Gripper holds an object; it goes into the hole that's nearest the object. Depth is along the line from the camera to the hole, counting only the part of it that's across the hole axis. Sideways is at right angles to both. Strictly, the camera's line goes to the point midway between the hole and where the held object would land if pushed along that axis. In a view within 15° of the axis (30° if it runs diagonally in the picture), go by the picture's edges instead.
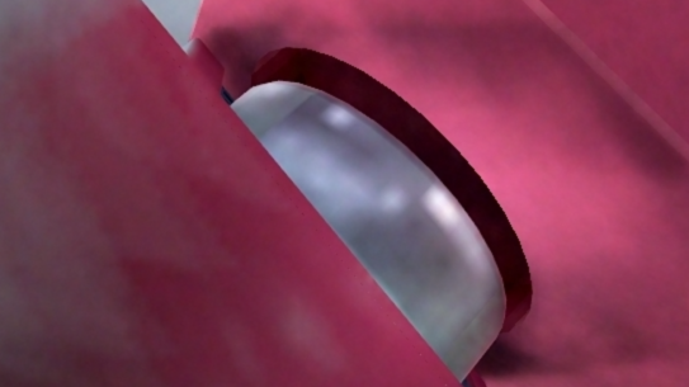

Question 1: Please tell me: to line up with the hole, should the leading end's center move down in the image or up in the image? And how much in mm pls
0.4 mm up
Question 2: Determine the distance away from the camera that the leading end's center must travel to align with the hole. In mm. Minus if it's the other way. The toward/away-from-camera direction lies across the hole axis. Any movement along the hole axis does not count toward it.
-3.0
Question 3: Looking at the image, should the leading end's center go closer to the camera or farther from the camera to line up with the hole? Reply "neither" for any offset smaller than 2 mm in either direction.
Closer
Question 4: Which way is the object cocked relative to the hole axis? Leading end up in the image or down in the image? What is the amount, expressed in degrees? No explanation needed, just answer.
1.0° up
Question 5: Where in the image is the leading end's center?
(373, 210)
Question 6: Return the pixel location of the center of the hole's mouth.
(383, 196)
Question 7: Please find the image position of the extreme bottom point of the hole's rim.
(513, 329)
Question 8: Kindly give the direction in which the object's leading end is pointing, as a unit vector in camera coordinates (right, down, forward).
[0.65, -0.63, 0.42]
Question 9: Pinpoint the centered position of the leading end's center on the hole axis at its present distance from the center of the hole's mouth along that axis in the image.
(377, 202)
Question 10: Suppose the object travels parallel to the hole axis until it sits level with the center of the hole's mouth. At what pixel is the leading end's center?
(379, 205)
